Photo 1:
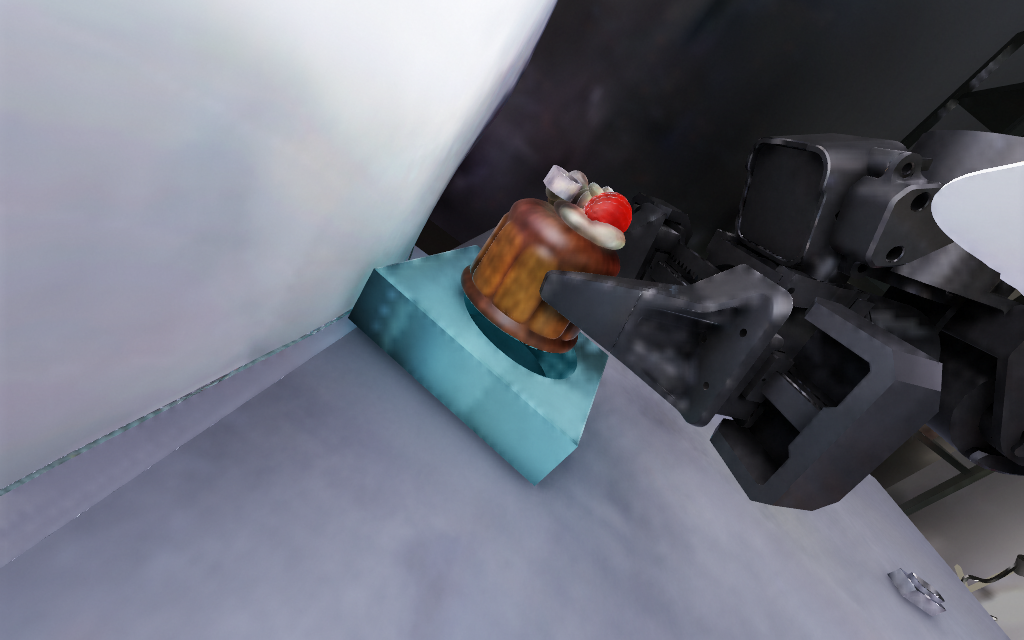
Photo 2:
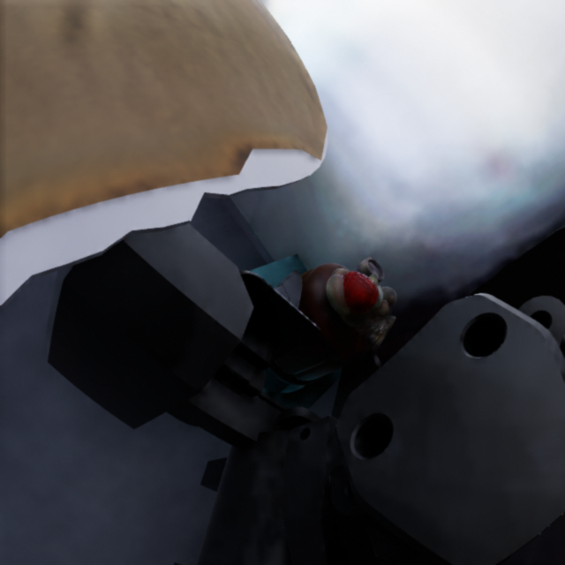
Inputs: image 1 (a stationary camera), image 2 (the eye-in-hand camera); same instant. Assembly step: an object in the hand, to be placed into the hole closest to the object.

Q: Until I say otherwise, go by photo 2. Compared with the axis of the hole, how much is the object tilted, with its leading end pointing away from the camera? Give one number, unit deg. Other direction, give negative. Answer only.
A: -4
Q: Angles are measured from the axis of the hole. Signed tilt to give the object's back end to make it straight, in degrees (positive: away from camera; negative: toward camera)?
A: -4°
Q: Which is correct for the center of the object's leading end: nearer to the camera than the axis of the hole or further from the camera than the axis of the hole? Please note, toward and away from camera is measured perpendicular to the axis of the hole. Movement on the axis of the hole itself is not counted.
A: Further
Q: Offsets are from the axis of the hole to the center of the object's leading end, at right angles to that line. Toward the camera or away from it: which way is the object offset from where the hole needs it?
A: Away
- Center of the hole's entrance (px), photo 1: (522, 325)
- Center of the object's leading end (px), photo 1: (518, 308)
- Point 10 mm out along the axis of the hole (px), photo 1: (534, 310)
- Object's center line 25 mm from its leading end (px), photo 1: (546, 266)
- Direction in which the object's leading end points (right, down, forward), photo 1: [-0.50, 0.76, 0.41]
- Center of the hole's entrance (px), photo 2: (281, 339)
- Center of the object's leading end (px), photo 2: (293, 334)
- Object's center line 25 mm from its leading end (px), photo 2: (323, 321)
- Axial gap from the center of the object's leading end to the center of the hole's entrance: 4.3 mm
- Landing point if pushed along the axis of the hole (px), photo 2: (289, 336)
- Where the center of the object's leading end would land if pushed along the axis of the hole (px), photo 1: (513, 315)
